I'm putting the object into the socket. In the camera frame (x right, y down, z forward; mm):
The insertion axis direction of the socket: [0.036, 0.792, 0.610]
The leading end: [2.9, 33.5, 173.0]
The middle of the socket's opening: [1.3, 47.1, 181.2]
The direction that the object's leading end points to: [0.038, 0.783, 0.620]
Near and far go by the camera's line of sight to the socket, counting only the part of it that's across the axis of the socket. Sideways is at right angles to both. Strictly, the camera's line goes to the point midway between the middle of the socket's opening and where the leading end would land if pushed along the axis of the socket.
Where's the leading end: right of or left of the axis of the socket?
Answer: right
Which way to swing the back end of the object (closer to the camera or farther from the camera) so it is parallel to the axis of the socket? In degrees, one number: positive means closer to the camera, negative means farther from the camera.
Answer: -0.8
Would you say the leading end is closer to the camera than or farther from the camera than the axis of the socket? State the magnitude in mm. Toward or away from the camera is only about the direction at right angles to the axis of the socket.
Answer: farther, 2 mm
